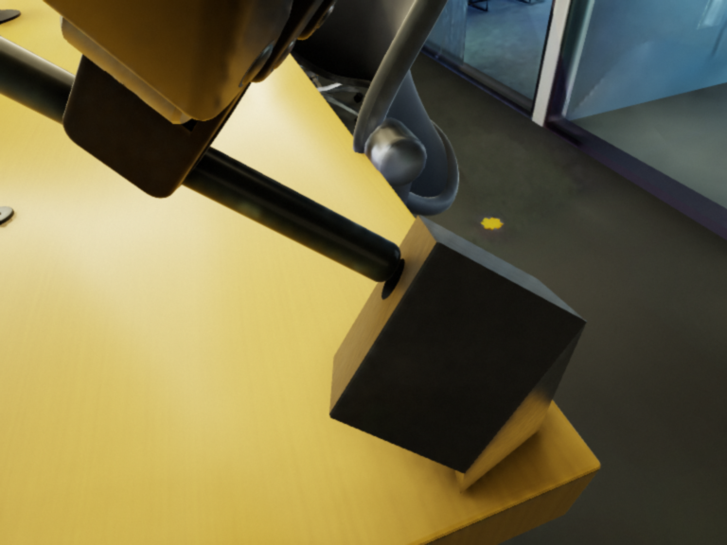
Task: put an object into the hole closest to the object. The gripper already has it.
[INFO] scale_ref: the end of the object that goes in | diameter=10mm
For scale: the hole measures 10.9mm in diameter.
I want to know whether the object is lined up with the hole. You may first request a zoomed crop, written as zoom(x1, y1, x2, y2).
zoom(220, 130, 450, 360)
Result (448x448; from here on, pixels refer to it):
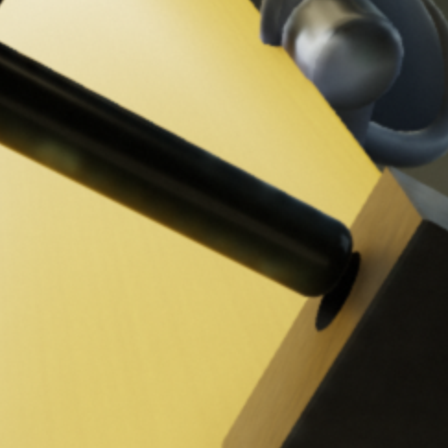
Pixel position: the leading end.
(340, 268)
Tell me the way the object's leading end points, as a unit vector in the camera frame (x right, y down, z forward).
[0.88, 0.44, 0.20]
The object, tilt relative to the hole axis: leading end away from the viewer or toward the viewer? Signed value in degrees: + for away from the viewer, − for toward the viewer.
0.4
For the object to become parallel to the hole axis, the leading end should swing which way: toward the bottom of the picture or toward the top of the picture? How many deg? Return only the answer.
0.1° up
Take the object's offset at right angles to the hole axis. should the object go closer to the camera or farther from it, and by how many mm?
farther from the camera, 2 mm
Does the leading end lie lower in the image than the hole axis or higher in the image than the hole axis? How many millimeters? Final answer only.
3 mm higher
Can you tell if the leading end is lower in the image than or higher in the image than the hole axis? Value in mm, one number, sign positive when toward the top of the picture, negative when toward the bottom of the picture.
3
